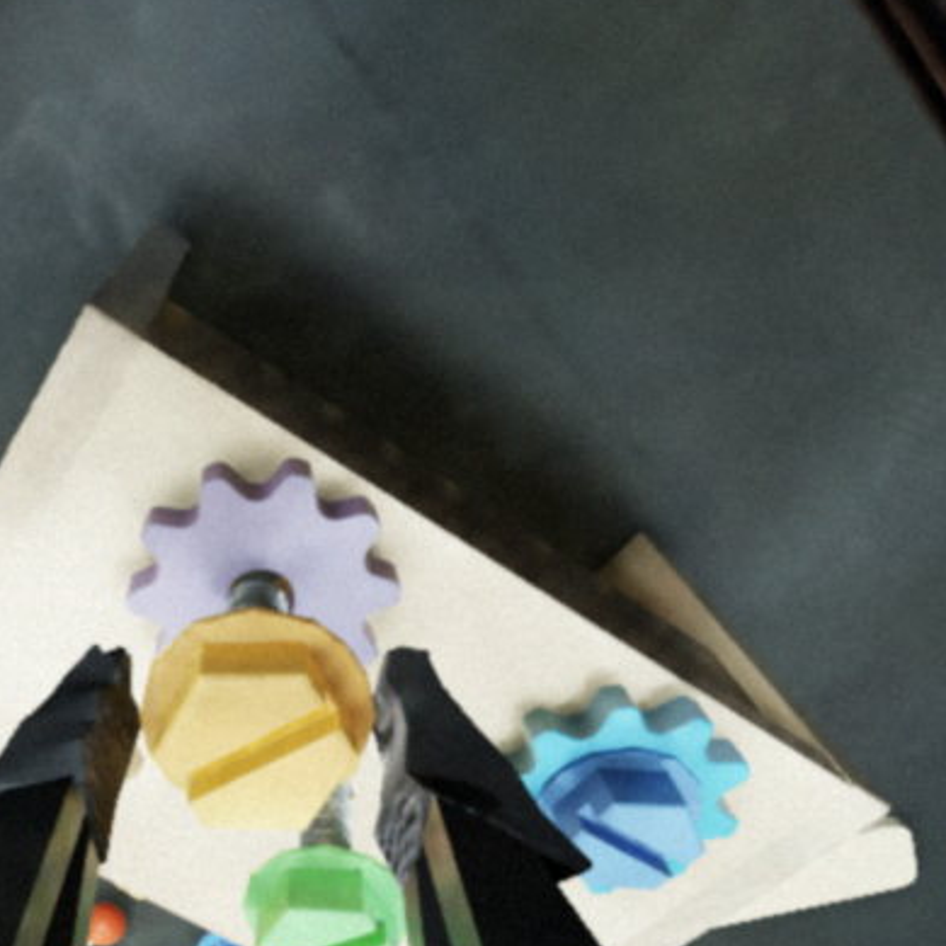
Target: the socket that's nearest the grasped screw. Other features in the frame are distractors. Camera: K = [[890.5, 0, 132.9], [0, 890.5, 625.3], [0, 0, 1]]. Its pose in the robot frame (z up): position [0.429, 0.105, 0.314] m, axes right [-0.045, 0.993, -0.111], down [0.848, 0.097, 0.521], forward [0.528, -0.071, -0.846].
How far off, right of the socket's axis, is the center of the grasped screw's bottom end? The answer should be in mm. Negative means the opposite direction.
-0.3
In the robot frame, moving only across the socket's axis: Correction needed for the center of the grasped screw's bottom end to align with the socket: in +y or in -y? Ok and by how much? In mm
+y, 0.3 mm
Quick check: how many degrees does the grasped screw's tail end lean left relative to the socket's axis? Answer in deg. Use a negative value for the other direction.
1
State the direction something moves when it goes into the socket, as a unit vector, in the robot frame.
[0.00, 0.00, -1.00]
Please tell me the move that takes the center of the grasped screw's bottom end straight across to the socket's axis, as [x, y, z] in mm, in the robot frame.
[0.0, 0.3, 0.0]
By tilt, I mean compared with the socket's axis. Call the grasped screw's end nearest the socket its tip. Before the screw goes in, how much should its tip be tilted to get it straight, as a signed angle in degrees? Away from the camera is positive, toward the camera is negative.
-10°
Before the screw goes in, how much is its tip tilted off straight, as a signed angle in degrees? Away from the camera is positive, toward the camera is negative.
+10°
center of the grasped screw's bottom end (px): [259, 605]
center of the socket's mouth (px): [260, 599]
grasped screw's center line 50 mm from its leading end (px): [257, 726]
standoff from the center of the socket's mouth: 2.3 mm
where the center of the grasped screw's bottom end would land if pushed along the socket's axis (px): [259, 599]
